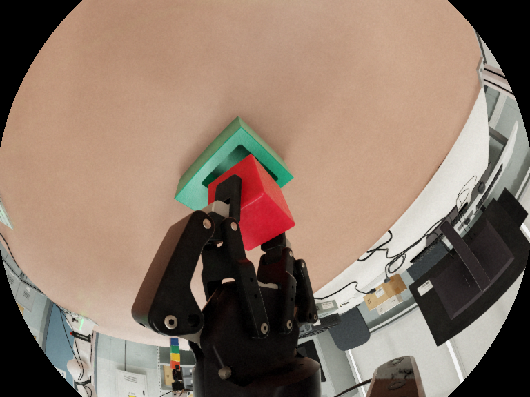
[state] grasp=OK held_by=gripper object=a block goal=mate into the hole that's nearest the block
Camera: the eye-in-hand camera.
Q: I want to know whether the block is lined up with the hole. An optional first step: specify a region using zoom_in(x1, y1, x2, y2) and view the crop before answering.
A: zoom_in(160, 90, 320, 250)
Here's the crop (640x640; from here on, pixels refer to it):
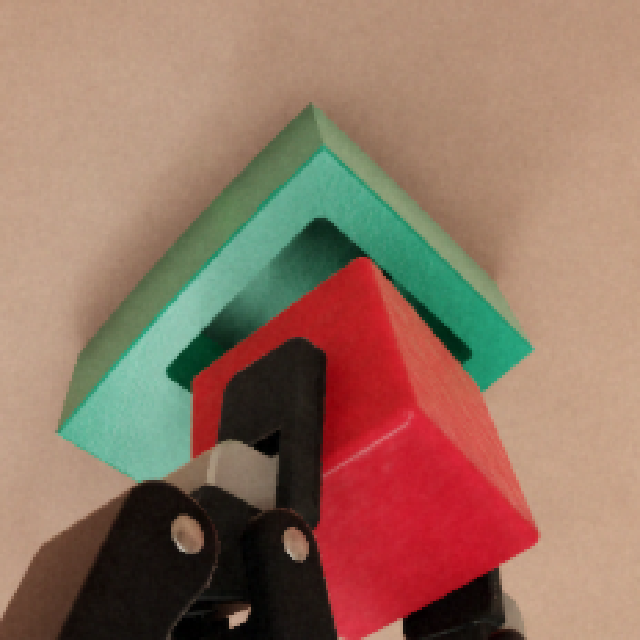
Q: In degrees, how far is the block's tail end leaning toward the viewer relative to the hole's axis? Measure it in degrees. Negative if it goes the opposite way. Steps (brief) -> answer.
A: Leading end at [339, 380]
30 mm back along its center line: [359, 474]
If it were straight, that would be at [357, 468]
The difference has a component of 7.3 px away from the viewer
At about 3.69 px/mm, that's 7.3 / 3.69 = 2.0 mm
Its tail end leans asin(2.0 / 30) = 4° that way, so its leading end points toward the viewer
So: -4
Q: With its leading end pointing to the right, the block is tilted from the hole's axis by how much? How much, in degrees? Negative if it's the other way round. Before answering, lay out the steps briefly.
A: Leading end at [339, 380]
30 mm back along its center line: [359, 474]
If it were straight, that would be at [357, 468]
The difference has a component of 1.5 px to the right
At about 5.03 px/mm, that's 1.5 / 5.03 = 0.3 mm
Its tail end leans asin(0.3 / 30) = 1° that way, so its leading end points to the left
So: -1
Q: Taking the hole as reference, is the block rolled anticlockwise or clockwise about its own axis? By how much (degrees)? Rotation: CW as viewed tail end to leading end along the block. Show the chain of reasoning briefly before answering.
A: Across its leading end, its midline runs from [260, 434] to [426, 322]
Matched to the hole, that would run from [269, 441] to [417, 314]
So it's rolled about 7° clockwise
So: 7° clockwise
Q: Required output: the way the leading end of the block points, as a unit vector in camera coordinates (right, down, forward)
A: [-0.21, -0.68, 0.70]
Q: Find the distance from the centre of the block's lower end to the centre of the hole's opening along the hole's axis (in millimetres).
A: 8.1
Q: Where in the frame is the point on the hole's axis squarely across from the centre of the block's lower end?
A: [324, 381]
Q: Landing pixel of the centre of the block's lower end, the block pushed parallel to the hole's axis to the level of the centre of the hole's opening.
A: [335, 360]
